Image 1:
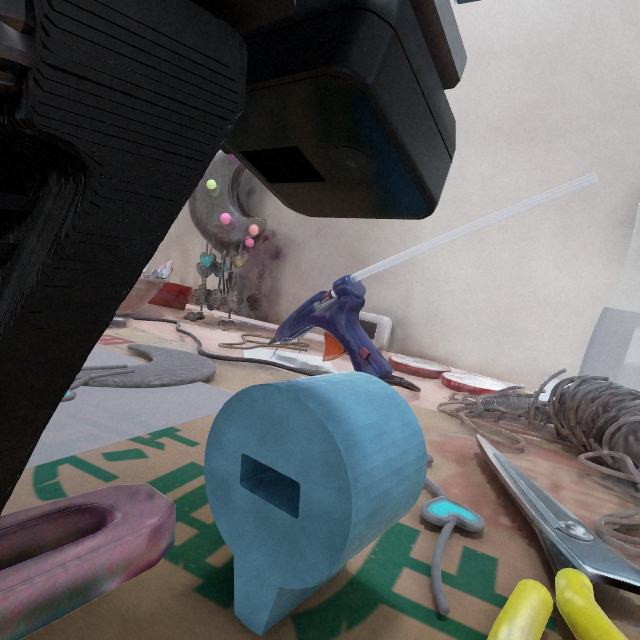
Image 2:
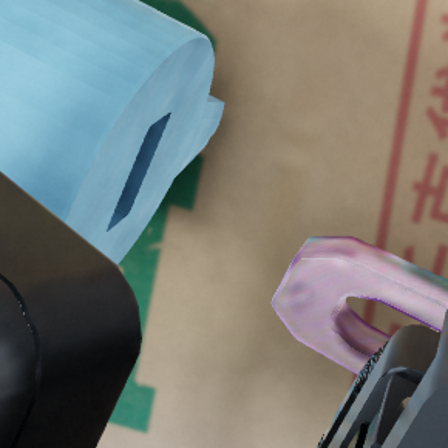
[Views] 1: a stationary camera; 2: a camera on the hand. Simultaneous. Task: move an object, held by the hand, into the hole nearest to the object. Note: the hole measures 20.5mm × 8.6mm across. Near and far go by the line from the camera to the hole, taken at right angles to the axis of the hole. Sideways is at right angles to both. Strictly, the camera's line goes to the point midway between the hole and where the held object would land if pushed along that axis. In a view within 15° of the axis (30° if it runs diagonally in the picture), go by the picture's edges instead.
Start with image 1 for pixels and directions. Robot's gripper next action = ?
Tilt the object's back end 2 deg toward the camera, pivoting on its leading end. Move the object 3 mm down in the image and 1 mm toward the camera. Then push it straight in.
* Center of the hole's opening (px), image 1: [268, 484]
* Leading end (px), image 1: [162, 511]
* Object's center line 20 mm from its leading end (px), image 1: [49, 554]
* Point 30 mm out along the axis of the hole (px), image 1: [160, 530]
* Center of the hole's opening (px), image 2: [138, 171]
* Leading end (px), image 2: [289, 269]
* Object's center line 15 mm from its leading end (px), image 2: [372, 312]
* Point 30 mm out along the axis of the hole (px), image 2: [310, 257]
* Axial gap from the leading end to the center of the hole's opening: 28 mm
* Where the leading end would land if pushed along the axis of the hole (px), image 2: [127, 189]
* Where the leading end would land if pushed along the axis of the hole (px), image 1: [261, 472]
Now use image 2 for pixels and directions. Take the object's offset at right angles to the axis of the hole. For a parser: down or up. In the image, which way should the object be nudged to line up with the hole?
up
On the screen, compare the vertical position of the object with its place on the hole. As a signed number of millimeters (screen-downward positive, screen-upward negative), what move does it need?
-3 mm
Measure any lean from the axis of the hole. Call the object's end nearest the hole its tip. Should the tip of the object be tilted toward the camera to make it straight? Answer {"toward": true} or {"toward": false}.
{"toward": false}
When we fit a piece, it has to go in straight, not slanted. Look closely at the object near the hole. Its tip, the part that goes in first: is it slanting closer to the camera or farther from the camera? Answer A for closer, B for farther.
A
